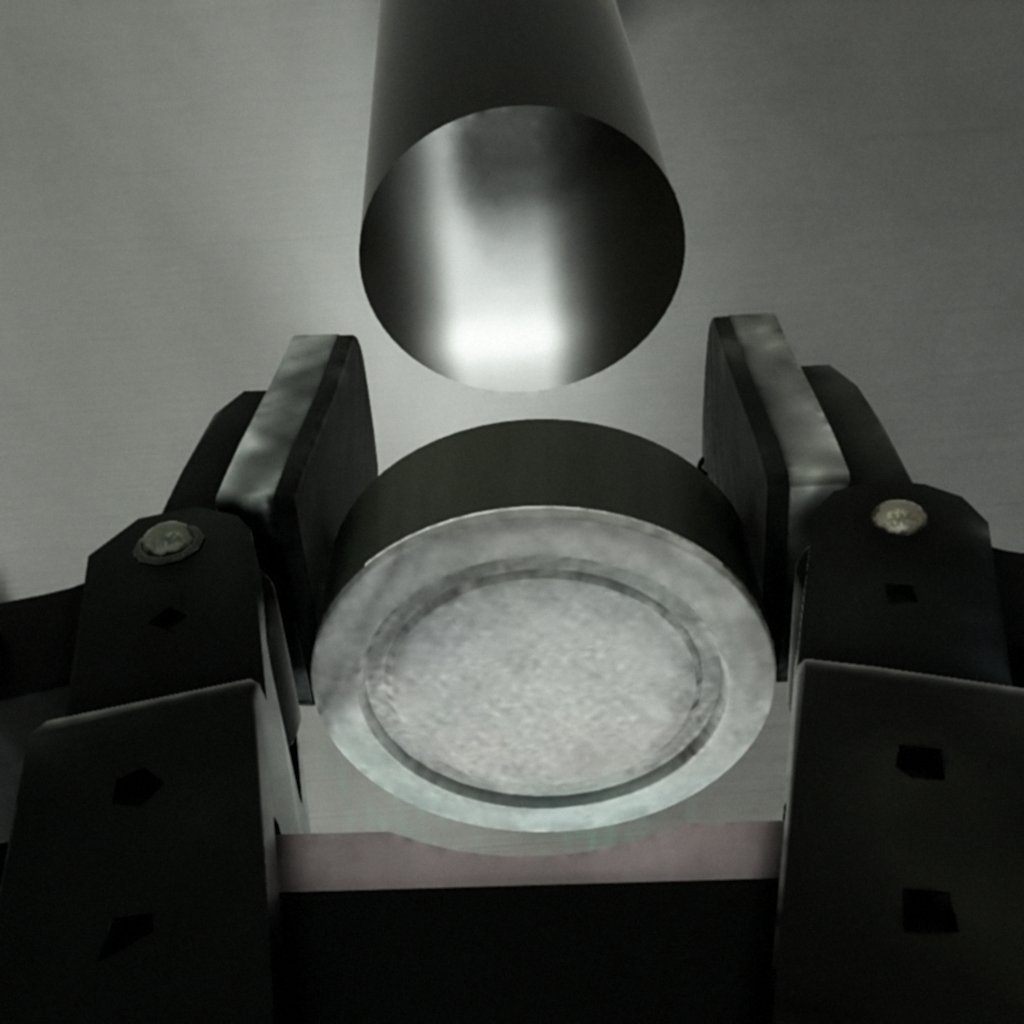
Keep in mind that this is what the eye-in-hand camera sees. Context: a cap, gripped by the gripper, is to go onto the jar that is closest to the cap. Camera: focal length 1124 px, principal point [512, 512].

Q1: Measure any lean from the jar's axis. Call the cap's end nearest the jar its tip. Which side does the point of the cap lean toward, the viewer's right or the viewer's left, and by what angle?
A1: The viewer's right, 3°
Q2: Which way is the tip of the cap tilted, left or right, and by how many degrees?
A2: Right, 3 degrees
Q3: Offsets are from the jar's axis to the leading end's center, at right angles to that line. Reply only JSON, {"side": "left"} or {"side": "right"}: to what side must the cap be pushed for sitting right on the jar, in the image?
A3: {"side": "right"}
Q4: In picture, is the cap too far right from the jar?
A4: No
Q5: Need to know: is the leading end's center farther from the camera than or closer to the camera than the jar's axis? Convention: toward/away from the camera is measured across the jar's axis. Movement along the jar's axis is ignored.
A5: farther
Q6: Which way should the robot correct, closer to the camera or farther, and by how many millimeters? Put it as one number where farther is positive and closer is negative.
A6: -5.6 mm
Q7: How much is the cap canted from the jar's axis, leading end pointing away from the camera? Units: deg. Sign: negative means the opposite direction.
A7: 6
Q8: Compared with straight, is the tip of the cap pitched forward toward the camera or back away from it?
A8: The tip is pitched back away from the camera.
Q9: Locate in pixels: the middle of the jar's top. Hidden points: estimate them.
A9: [523, 263]
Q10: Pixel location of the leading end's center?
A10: [541, 593]
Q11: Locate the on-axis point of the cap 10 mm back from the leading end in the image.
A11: [542, 671]
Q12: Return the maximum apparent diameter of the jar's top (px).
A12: 329 px
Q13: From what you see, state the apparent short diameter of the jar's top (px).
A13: 285 px
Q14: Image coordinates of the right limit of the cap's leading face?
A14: [754, 580]
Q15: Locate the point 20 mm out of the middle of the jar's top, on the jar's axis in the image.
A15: [533, 361]
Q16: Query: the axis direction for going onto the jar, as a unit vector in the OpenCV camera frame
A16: [-0.05, -0.70, 0.71]
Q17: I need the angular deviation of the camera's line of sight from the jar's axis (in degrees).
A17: 32°
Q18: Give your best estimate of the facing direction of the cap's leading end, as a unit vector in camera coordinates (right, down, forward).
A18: [0.01, -0.63, 0.77]
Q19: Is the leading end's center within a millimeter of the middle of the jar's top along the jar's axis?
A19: no
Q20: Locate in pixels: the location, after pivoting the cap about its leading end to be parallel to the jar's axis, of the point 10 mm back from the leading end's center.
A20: [549, 677]
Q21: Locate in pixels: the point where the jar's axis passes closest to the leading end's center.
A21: [554, 552]
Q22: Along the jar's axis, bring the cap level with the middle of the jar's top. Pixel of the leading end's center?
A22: [513, 302]
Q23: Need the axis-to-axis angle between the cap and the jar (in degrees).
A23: 6°
